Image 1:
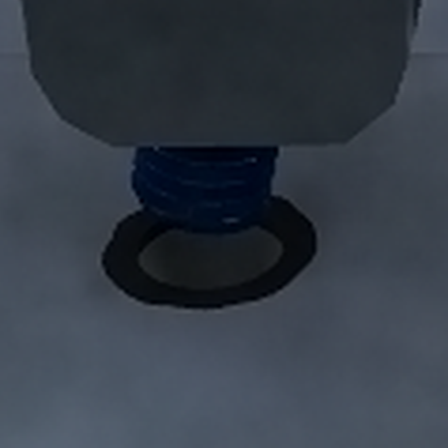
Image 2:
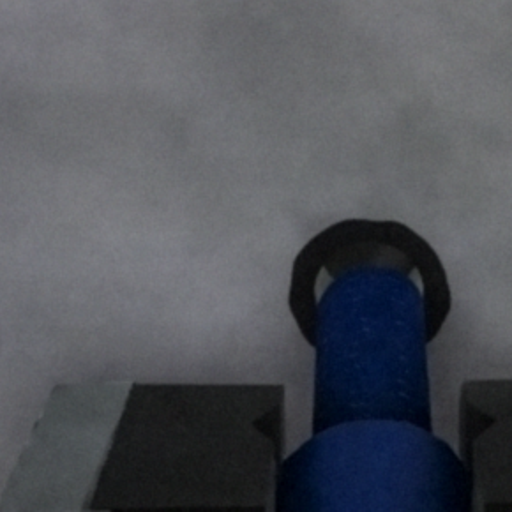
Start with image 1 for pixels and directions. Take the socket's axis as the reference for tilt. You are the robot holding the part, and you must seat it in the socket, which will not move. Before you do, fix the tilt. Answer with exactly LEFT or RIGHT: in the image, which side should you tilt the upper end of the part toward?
LEFT

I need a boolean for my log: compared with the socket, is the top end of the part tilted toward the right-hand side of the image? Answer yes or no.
yes
